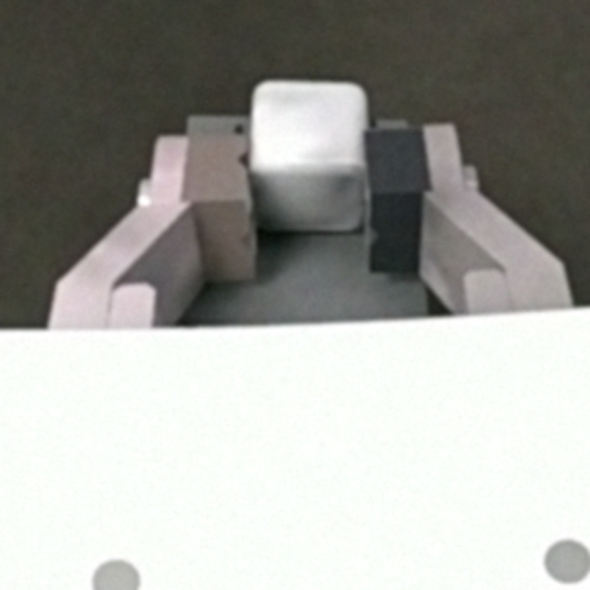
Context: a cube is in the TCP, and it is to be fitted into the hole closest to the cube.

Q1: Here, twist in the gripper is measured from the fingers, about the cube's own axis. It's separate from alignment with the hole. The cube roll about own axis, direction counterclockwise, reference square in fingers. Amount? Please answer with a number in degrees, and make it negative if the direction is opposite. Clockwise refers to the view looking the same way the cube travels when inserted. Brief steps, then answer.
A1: Across its leading end, its midline runs from (254, 189) to (358, 191)
Square in the fingers, that would run from (254, 190) to (358, 190)
So it's rolled about 1° clockwise
Final answer: -1
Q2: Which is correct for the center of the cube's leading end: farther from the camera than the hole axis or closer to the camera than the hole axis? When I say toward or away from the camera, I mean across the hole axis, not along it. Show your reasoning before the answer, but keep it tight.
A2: Leading end at (306, 190), hole at (316, 186)
Gap along the axis ≈ 3.2 mm
Pushed straight in, it lands at (305, 203)
Its miss has a component of 17.4 px closer to the camera
Scale that way ≈ 3.94 px/mm
Offset = 17.4 / 3.94 = 4.4 mm
Final answer: closer
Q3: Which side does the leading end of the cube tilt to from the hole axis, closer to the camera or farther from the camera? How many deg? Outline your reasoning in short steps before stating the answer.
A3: Leading end at (306, 190)
10 mm back along its center line: (308, 154)
If it were straight, that would be at (308, 146)
The difference has a component of 6.7 px closer to the camera
At about 4.01 px/mm, that's 6.7 / 4.01 = 1.7 mm
Its tail end leans asin(1.7 / 10) = 10° that way, so its leading end points farther from the camera
Final answer: farther, 10°
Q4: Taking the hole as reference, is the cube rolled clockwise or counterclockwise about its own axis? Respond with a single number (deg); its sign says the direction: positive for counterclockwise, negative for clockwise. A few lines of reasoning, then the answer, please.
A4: Across its leading end, its midline runs from (254, 189) to (358, 191)
Matched to the hole, that would run from (254, 189) to (358, 191)
So it's rolled about 0°
Final answer: 0
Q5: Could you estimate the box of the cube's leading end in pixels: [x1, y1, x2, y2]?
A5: [252, 147, 359, 235]
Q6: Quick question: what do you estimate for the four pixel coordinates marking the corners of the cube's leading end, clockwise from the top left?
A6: (256, 147), (356, 150), (359, 235), (252, 232)
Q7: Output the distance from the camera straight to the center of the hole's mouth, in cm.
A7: 18.7 cm
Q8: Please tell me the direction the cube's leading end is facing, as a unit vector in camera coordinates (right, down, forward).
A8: [-0.05, 0.66, 0.75]
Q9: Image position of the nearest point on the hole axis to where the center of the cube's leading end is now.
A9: (317, 173)
